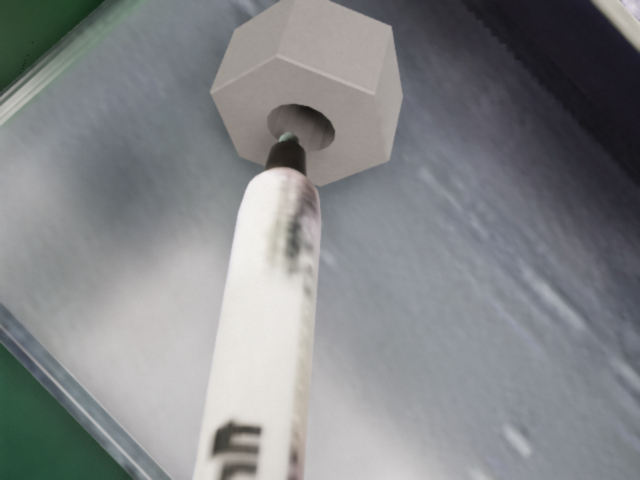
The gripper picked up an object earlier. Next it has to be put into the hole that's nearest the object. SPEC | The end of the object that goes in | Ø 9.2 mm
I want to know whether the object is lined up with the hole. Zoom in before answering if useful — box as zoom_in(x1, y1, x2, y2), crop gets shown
zoom_in(180, 70, 380, 270)
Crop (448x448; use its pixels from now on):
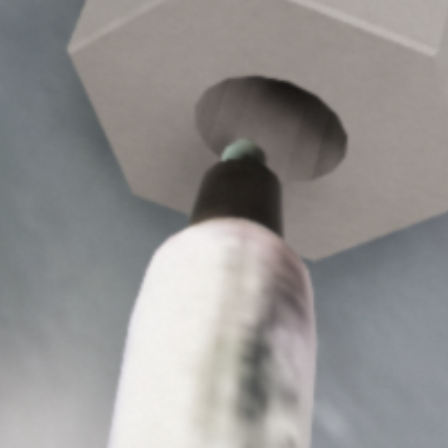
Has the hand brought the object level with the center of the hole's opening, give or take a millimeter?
yes
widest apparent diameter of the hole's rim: 156 px
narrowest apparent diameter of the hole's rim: 99 px
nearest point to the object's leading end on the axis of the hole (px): (269, 136)
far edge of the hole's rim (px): (256, 177)
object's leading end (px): (246, 146)
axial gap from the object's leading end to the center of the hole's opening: 0.6 mm
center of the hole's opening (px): (270, 131)
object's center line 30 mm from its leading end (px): (218, 373)
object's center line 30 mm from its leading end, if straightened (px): (166, 402)
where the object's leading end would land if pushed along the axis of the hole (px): (247, 141)
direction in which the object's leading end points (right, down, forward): [0.05, -0.74, 0.67]
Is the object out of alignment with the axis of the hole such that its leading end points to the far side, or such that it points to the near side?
far side
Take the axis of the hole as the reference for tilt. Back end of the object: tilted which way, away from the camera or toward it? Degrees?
Toward the camera, 12°
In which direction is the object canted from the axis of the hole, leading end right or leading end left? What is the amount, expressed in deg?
left, 7°
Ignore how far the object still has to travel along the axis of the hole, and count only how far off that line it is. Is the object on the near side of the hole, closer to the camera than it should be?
No
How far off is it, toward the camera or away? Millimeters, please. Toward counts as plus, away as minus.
-2.5 mm
